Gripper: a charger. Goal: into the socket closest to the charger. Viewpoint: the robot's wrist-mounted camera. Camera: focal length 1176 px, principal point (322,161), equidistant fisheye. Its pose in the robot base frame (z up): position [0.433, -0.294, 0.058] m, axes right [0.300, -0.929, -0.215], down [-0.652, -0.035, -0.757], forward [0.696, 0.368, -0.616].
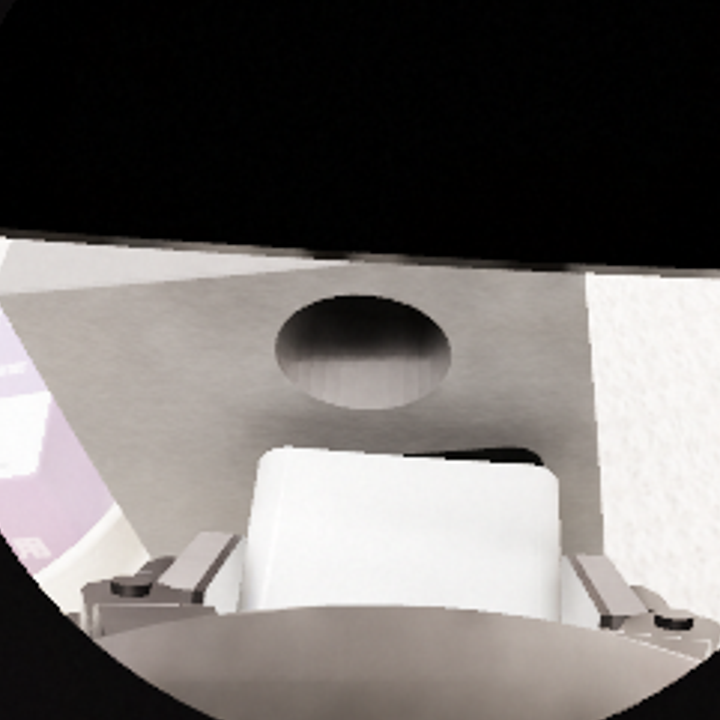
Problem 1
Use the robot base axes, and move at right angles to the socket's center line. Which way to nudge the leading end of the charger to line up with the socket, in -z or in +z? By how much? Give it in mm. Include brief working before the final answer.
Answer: Move right ≈ 0.0 mm, along [0.22, -0.96, -0.19]
Move away from the camera ≈ 9.6 mm, along [-0.04, 0.19, -0.98]
z: 0.0 × -0.19 + 9.6 × -0.98 = -9.4 mm
=> -z, 9.4 mm
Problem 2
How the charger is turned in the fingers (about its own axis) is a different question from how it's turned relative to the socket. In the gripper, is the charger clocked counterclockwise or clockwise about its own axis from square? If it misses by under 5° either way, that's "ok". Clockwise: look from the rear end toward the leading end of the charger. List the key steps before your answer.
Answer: Across its leading end, its midline runs from (260,486) to (550,507)
Square in the fingers, that would run from (261,488) to (550,505)
So it's rolled about 1° clockwise
=> ok
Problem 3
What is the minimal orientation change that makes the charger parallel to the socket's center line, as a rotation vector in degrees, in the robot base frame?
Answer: [0, 1, 1]
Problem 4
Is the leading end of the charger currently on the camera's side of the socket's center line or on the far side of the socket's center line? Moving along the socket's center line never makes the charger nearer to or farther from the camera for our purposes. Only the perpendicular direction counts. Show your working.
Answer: Leading end at (405,498), socket at (405,498)
Gap along the axis ≈ 6.2 mm
Pushed straight in, it lands at (407,468)
Its miss has a component of 30.5 px towards the camera
Scale that way ≈ 3.19 px/mm
Offset = 30.5 / 3.19 = 9.6 mm
=> camera's side
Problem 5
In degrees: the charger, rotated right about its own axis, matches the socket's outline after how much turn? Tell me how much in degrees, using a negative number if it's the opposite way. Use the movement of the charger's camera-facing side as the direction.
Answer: -13
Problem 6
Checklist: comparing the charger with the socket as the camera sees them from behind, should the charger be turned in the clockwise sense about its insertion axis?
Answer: No
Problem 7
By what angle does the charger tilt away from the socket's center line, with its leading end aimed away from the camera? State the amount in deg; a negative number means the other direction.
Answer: -1
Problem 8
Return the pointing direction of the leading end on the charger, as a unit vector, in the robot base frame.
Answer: [0.98, 0.21, 0.02]
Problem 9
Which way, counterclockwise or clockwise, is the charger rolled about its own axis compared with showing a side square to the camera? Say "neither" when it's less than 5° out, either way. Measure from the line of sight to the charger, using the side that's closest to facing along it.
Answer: neither
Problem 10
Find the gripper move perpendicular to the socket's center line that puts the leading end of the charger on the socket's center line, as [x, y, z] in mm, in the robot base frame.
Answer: [-0.4, 1.8, -9.4]
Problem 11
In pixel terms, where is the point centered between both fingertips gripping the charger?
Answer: (399,616)
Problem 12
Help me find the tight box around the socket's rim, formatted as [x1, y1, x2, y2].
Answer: [250, 443, 551, 544]
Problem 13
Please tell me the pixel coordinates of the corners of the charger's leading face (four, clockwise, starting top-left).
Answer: (258,442), (563,464), (538,545), (263,525)
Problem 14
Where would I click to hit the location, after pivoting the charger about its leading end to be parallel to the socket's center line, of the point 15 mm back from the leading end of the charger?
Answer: (401,574)
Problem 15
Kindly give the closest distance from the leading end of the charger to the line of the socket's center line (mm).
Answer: 9.6 mm
